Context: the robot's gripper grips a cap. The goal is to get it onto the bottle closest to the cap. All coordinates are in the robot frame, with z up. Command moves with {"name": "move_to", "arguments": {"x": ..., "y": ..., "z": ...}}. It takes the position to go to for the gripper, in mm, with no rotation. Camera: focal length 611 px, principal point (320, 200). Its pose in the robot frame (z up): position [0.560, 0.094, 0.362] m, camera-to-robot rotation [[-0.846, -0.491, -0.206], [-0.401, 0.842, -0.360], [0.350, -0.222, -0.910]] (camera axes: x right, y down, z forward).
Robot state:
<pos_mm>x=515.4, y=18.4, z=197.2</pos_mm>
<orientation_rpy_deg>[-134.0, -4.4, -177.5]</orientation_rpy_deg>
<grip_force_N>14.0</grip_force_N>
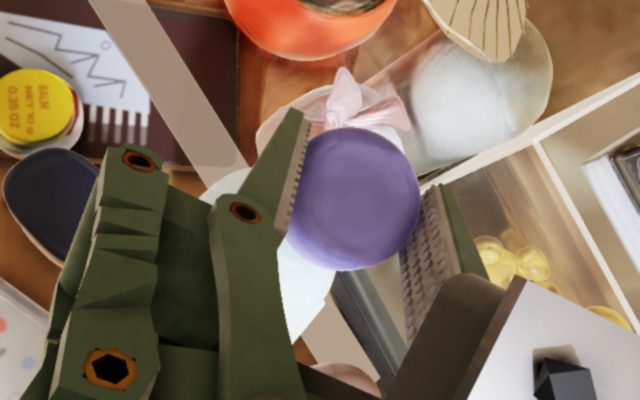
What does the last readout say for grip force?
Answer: 14.0 N
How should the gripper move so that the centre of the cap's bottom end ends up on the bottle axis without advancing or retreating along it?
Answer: {"name": "move_to", "arguments": {"x": 518.0, "y": 21.8, "z": 197.2}}
